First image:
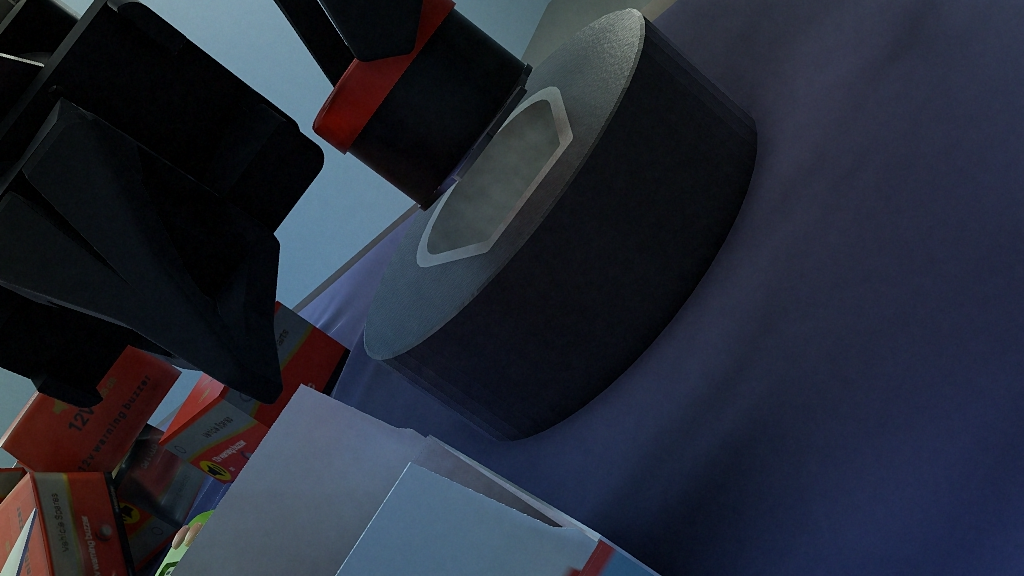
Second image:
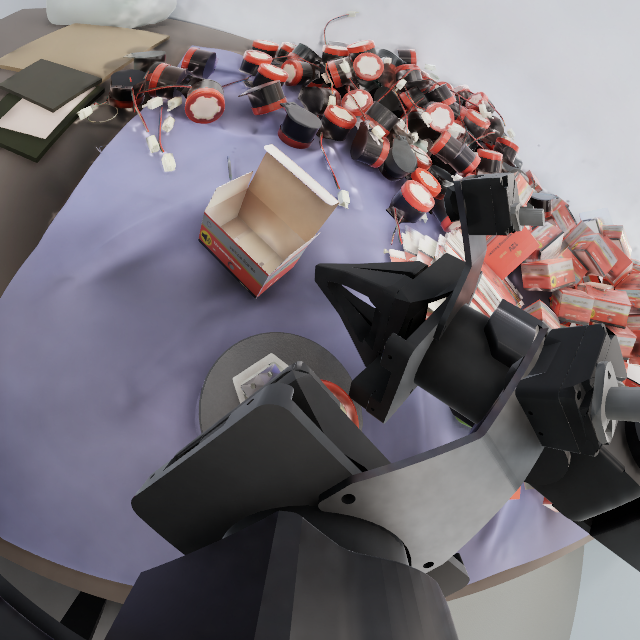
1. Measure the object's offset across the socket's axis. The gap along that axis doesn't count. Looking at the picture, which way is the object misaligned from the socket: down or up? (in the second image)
Down

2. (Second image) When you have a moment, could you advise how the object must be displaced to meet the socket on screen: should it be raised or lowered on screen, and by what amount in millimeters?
Raised, 1 mm

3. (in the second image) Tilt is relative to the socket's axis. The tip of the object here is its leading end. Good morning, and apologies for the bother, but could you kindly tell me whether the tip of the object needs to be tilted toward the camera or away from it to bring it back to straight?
Away

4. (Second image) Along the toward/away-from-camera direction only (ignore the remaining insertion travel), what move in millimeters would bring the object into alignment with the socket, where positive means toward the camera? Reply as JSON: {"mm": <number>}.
{"mm": -6}

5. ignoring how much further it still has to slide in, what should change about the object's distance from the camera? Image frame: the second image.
make it farther

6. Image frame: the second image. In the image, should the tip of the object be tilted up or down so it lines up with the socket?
down
